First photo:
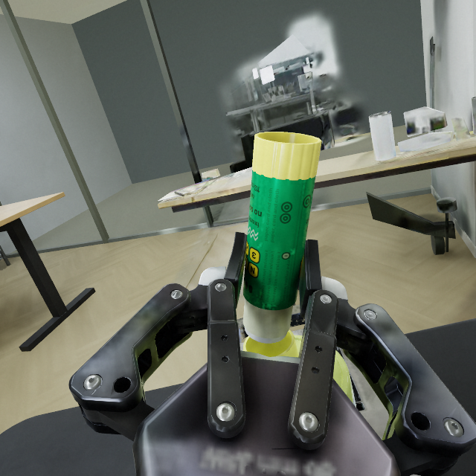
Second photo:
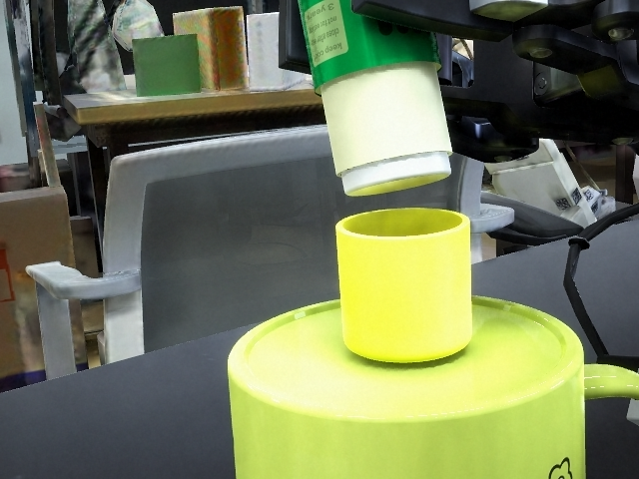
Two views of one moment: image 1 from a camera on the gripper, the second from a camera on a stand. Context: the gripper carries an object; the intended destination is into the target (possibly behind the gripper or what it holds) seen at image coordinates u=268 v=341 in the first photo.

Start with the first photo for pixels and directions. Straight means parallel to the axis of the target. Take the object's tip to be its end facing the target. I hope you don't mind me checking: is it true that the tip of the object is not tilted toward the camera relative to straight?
Yes

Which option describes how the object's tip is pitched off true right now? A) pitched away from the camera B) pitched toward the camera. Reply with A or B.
A

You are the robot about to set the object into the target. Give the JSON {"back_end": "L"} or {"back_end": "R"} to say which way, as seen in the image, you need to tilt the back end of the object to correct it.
{"back_end": "L"}

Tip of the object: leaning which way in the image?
Left
